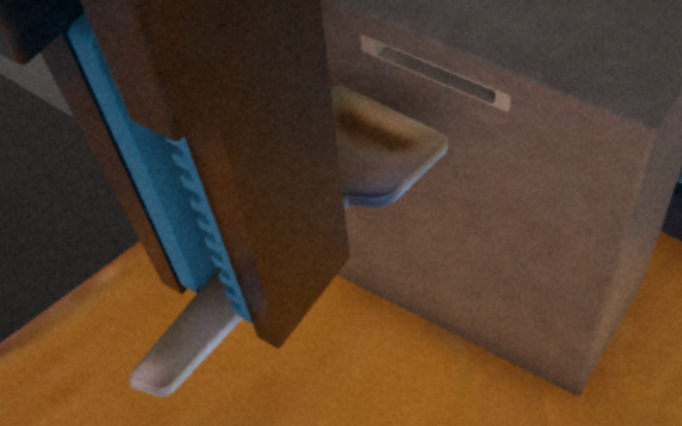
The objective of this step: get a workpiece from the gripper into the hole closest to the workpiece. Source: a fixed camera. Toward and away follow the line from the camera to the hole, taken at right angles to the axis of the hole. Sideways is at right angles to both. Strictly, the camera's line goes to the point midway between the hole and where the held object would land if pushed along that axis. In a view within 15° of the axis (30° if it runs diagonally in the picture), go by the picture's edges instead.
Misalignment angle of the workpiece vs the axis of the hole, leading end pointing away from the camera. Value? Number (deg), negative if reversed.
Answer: 1

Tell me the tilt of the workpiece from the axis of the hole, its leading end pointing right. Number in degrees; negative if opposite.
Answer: 1

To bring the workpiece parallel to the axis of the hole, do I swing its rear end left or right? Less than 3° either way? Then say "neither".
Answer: neither

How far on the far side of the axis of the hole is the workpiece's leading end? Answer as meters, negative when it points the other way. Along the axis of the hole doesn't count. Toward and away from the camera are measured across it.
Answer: -0.0012

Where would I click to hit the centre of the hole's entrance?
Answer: (433, 72)

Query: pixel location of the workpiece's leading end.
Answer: (393, 110)

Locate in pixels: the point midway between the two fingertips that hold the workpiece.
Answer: (255, 266)

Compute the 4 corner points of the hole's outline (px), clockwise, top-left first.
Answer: (374, 41), (495, 91), (494, 105), (374, 54)

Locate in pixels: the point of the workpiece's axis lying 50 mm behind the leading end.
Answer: (190, 333)

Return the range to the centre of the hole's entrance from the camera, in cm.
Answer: 16.9 cm

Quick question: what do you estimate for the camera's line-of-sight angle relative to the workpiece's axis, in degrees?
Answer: 52°

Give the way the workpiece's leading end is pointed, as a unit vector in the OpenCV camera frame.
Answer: [0.52, -0.65, 0.56]

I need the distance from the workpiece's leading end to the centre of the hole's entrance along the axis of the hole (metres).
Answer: 0.0124 m

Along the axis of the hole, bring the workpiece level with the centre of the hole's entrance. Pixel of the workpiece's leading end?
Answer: (432, 65)
